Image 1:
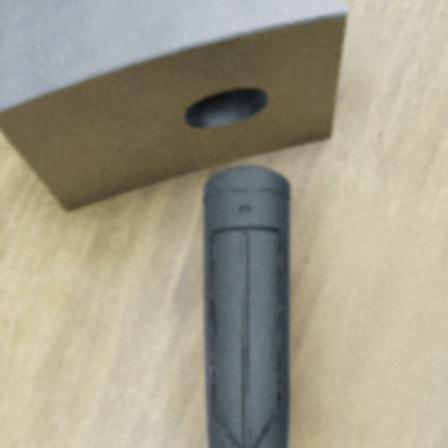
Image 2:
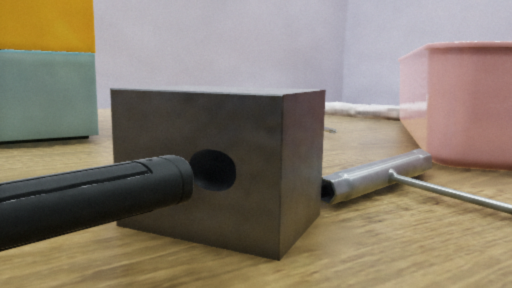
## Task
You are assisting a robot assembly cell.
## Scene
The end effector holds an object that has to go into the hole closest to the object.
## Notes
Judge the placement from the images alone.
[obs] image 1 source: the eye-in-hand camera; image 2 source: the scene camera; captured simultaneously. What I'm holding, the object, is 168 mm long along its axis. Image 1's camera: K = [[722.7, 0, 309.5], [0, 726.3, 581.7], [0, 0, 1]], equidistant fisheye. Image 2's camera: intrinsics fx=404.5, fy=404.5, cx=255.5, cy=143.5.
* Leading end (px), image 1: x=247, y=177
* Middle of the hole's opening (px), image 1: x=226, y=108
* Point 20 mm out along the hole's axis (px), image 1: x=248, y=181
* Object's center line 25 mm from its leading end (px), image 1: x=246, y=285
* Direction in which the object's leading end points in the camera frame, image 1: [-0.01, -1.00, -0.10]
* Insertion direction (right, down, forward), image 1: [-0.27, -0.96, -0.13]
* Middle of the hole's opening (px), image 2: x=211, y=170
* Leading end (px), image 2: x=179, y=178
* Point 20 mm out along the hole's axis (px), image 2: x=178, y=183
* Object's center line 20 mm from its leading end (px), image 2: x=121, y=190
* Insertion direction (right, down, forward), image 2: [0.41, -0.15, 0.90]
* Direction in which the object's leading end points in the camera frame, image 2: [0.63, -0.10, 0.77]
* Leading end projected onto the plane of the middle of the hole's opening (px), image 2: x=211, y=165
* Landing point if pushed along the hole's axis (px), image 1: x=225, y=104
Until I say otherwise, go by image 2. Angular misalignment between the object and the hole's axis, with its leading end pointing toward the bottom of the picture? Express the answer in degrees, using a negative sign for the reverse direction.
7.4
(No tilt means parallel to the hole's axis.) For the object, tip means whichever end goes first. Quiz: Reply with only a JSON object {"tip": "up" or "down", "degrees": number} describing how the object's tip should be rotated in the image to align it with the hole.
{"tip": "up", "degrees": 7.4}
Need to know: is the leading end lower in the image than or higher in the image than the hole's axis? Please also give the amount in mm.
1.6 mm higher
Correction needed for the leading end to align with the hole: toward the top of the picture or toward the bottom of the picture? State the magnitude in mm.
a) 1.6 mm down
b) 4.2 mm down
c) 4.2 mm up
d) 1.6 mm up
a
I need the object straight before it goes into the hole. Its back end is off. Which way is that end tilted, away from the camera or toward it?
Away from the camera.
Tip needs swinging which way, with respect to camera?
Away from the camera.
